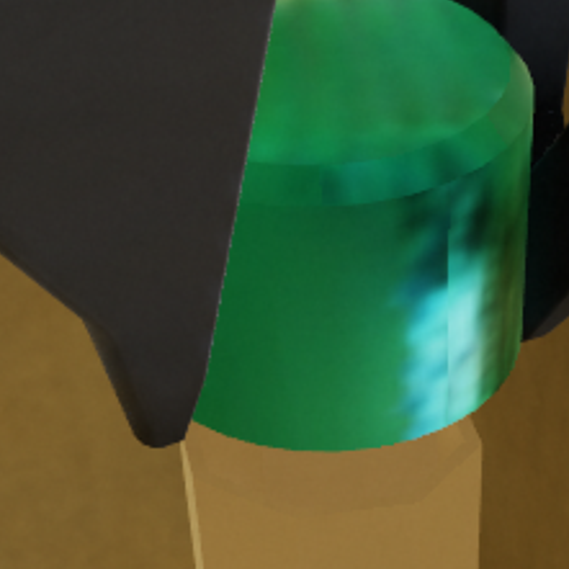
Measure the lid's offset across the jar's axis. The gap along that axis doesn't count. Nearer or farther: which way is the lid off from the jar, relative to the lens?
Farther

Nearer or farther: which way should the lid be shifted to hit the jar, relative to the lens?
Nearer

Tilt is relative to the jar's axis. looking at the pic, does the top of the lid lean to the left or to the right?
left

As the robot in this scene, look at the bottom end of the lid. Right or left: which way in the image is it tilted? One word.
right

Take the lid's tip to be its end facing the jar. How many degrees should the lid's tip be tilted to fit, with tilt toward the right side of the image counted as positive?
-2°

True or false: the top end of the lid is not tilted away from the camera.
True

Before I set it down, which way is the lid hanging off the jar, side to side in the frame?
Right

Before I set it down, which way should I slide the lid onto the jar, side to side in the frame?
Left

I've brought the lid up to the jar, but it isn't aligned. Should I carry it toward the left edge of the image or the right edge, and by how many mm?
The left edge, 0.6 mm
